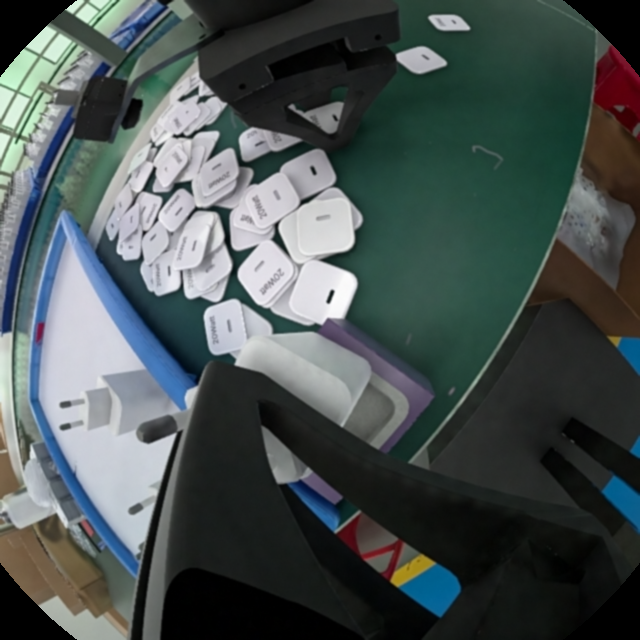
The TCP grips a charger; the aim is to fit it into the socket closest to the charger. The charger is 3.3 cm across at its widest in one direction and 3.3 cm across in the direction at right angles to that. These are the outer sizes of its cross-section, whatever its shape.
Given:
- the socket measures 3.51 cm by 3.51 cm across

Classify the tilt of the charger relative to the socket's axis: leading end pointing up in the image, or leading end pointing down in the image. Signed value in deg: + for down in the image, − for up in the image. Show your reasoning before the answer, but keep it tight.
Leading end at x=322, y=381
20 mm back along its center line: x=305, y=392
If it were straight, that would be at x=305, y=392
The difference has a component of 0.2 px up in the image
At about 2.82 px/mm, that's 0.2 / 2.82 = 0.1 mm
Its back end leans asin(0.1 / 20) = 0° that way
Answer: 0
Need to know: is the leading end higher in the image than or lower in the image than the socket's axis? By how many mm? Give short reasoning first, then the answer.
Leading end at x=322, y=381, socket at x=341, y=413
Gap along the axis ≈ 2.0 mm
Pushed straight in, it lands at x=323, y=380
Its miss has a component of 31.8 px up in the image
Scale that way ≈ 2.3 px/mm
Offset = 31.8 / 2.3 = 13.8 mm
Answer: higher, 13.8 mm
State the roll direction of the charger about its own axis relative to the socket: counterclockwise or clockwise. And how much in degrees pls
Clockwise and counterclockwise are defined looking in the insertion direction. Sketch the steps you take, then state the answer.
Across its leading end, its midline runs from x=288, y=361 to x=357, y=400
Matched to the socket, that would run from x=291, y=356 to x=354, y=405
So it's rolled about 8° counterclockwise
Answer: counterclockwise, 8 degrees
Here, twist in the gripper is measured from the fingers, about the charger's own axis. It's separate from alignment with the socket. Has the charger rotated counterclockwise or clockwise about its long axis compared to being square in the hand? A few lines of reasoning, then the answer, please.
Across its leading end, its midline runs from x=288, y=361 to x=357, y=400
Square in the fingers, that would run from x=291, y=357 to x=354, y=404
So it's rolled about 7° counterclockwise
Answer: counterclockwise
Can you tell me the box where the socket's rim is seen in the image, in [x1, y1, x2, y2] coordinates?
[288, 355, 401, 465]
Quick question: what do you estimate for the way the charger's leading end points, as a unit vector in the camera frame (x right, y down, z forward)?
[0.29, 0.02, 0.96]
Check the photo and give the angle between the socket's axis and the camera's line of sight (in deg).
22 degrees
